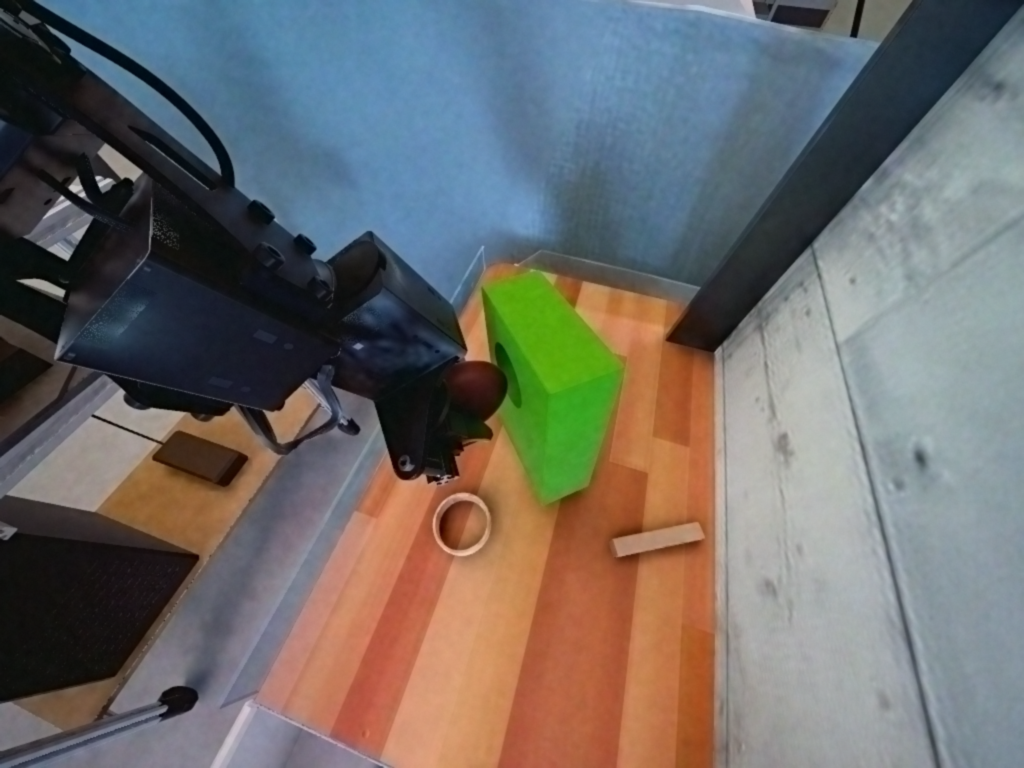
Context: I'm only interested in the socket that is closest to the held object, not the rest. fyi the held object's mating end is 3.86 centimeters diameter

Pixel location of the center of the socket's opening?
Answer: (507, 375)
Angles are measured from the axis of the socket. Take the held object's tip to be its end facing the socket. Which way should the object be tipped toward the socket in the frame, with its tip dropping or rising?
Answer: dropping
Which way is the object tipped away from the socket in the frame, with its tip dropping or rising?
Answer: rising
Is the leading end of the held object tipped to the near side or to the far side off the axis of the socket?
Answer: near side
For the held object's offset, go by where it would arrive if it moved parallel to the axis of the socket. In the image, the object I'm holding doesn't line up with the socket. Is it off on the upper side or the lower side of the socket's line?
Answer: upper
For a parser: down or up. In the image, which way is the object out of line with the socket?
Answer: up
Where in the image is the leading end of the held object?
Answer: (505, 374)
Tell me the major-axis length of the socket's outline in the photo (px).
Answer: 70
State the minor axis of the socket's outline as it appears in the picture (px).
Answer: 15
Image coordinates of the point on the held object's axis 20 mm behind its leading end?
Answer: (474, 390)
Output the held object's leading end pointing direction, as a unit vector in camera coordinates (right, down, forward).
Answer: [0.89, -0.46, -0.07]
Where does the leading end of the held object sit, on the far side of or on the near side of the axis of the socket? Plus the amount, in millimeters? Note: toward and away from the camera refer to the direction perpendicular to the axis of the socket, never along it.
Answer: Can't tell exactly from this view: somewhere between 19.0 mm to the near side and 7.0 mm to the near side. I'd look again from closer, or from another side.
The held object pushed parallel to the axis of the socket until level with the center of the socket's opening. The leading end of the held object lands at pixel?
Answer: (510, 372)
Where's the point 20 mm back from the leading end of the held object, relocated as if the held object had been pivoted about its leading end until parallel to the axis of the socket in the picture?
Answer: (471, 385)
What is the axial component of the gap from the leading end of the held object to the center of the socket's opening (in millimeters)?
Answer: 3.1
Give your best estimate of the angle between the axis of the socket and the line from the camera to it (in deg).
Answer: 77.5
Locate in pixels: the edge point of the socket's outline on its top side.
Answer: (496, 342)
